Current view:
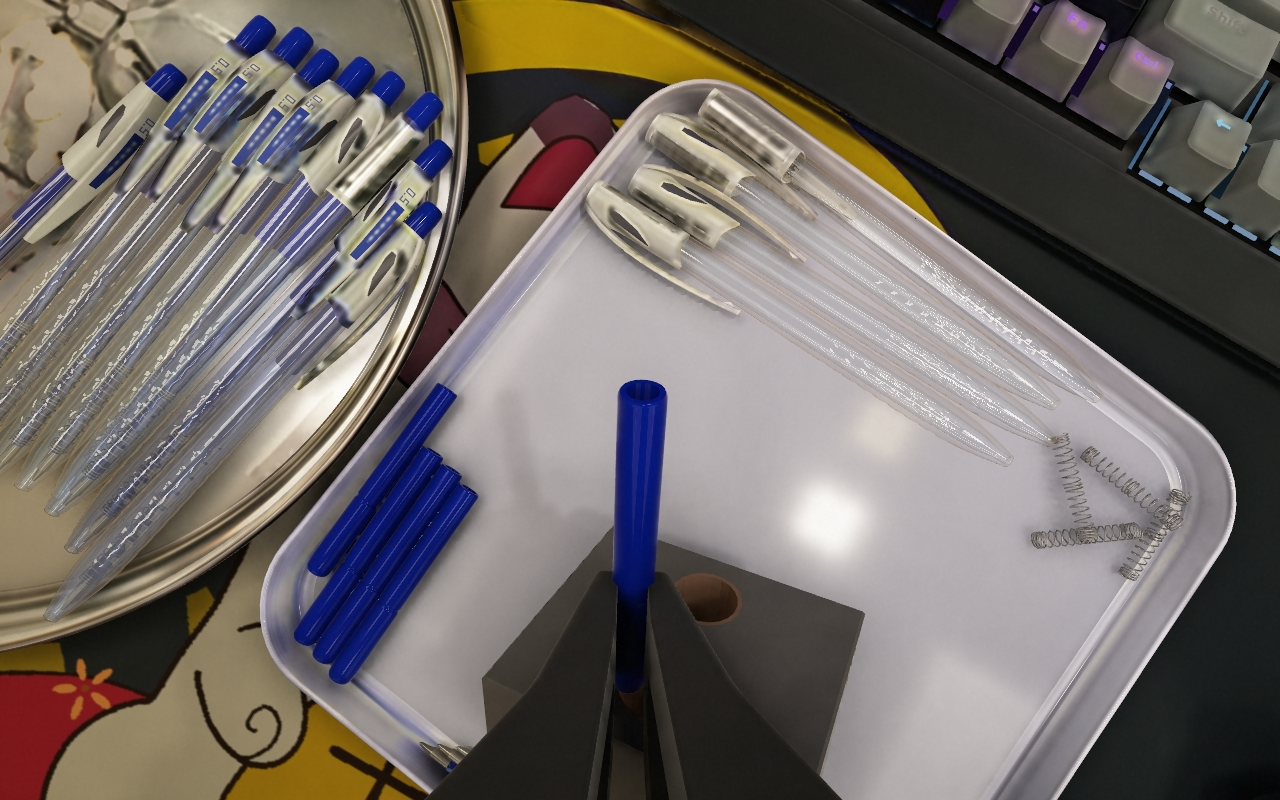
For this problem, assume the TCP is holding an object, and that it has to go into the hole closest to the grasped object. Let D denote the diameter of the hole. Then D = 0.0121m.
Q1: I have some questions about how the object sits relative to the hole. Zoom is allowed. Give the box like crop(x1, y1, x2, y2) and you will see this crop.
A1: crop(460, 560, 700, 800)
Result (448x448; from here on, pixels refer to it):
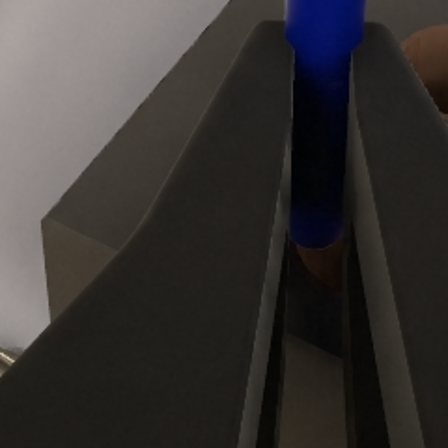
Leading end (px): (314, 227)
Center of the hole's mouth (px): (364, 235)
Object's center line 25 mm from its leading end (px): (324, 24)
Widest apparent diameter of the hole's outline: 139 px
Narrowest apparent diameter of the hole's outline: 115 px
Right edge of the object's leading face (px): (347, 229)
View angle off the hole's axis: 39°

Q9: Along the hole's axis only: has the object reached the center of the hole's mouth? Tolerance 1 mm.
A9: Yes
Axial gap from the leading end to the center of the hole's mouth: 1 mm
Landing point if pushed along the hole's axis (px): (313, 232)

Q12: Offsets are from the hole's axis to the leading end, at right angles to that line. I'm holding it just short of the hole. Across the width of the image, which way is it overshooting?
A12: To the left.

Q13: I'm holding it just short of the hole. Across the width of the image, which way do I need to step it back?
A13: To the right.

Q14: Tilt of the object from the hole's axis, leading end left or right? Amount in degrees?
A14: 0°

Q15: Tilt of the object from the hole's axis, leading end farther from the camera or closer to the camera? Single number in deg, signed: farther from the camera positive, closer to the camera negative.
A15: 4
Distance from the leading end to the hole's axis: 4 mm
